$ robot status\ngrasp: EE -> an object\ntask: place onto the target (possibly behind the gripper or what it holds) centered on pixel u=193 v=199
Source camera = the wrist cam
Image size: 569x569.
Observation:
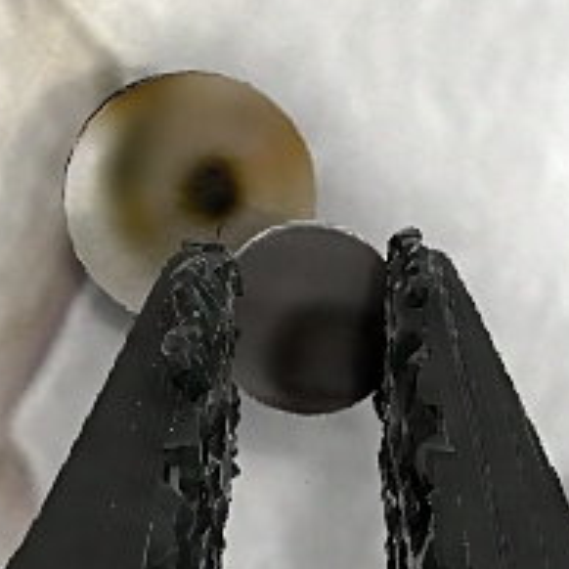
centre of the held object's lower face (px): (308, 313)
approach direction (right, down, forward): [-0.17, 0.02, 0.99]
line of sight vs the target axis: 10°
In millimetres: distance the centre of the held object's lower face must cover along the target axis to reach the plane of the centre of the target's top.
Can't tell exactly from nearly end-on: probably 0 to 8 mm. A look from the side would help.
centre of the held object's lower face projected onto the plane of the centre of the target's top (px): (295, 301)
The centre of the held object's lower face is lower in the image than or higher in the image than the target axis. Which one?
lower
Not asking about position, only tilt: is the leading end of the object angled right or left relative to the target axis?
right
